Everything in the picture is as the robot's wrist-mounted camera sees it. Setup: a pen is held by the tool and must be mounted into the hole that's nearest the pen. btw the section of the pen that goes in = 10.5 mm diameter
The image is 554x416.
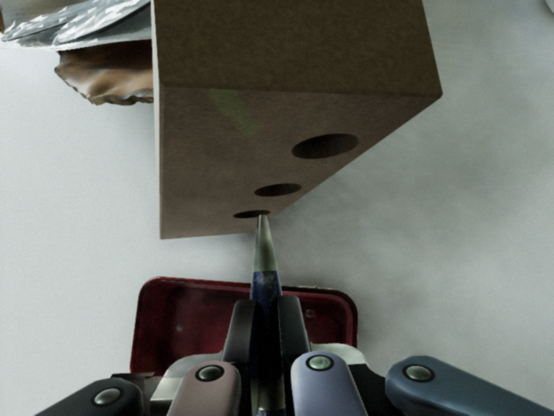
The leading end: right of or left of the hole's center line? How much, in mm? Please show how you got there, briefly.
Leading end at [262, 215], hole at [278, 190]
Gap along the axis ≈ 6.8 mm
Pushed straight in, it lands at [260, 195]
Its miss has a component of 18.5 px left
Scale that way ≈ 2.97 px/mm
Offset = 18.5 / 2.97 = 6.2 mm
Final answer: Left, 6.2 mm
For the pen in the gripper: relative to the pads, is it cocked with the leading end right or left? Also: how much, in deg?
0°
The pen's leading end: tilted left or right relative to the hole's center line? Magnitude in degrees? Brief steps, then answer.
Leading end at [262, 215]
50 mm back along its center line: [270, 373]
If it were straight, that would be at [280, 371]
The difference has a component of 10.2 px left
At about 3.22 px/mm, that's 10.2 / 3.22 = 3.2 mm
Its tail end leans asin(3.2 / 50) = 4° that way, so its leading end points right
Final answer: Right, 4°
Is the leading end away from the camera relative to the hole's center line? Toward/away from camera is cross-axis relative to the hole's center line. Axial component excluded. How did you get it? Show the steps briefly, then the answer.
Leading end at [262, 215], hole at [278, 190]
Gap along the axis ≈ 6.8 mm
Pushed straight in, it lands at [260, 195]
Its miss has a component of 3.1 px away from the camera
Scale that way ≈ 0.7 px/mm
Offset = 3.1 / 0.7 = 4.4 mm
Final answer: Yes
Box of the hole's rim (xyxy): [254, 183, 302, 196]
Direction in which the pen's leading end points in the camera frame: [-0.06, -0.97, 0.23]
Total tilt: 4°
